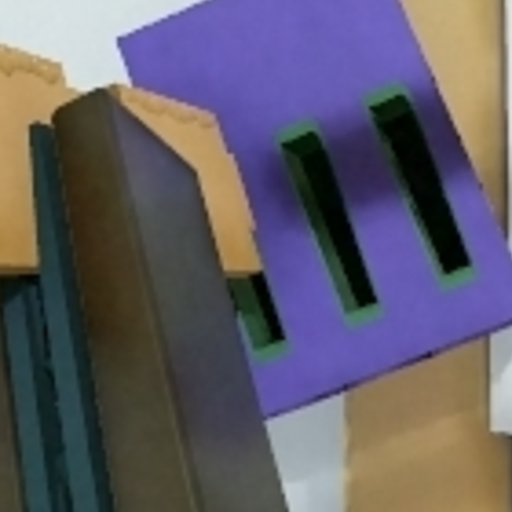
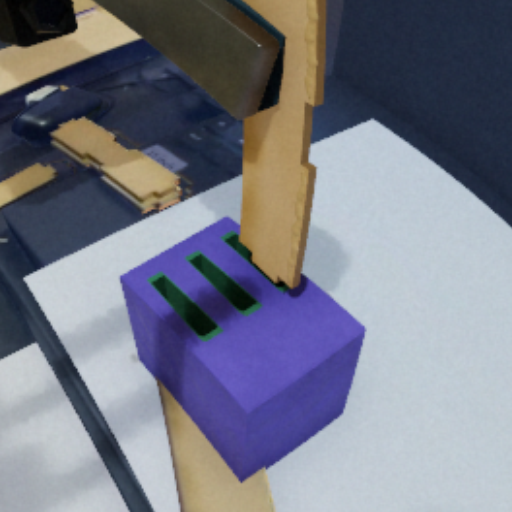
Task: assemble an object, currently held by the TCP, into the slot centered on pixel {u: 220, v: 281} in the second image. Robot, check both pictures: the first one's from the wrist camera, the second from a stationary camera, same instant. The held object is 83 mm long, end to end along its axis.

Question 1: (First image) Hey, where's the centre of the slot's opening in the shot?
[330, 219]

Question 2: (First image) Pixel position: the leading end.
[236, 194]

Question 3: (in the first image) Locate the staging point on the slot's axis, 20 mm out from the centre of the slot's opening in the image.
[305, 207]

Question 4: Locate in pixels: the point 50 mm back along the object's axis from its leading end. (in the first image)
[71, 166]

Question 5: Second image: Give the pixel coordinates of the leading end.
[267, 270]

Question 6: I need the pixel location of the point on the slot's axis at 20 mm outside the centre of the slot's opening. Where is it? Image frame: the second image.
[215, 220]

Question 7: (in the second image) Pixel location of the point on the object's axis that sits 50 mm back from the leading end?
[280, 79]

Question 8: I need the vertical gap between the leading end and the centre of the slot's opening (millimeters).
3.2 mm

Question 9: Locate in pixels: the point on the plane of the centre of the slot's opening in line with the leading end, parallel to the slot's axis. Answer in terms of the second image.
[267, 279]

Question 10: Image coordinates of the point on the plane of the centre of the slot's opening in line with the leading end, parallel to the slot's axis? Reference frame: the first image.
[241, 197]

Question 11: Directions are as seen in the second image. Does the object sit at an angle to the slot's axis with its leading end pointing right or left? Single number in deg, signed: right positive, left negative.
-6

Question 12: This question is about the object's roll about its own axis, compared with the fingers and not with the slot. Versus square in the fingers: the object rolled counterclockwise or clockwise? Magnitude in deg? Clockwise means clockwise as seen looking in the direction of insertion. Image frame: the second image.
clockwise, 4°

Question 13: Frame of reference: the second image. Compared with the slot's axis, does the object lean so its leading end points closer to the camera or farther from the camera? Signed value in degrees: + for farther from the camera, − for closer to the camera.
-4

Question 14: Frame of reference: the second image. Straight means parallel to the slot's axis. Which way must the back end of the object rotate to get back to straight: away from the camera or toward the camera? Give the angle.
Toward the camera, 4°
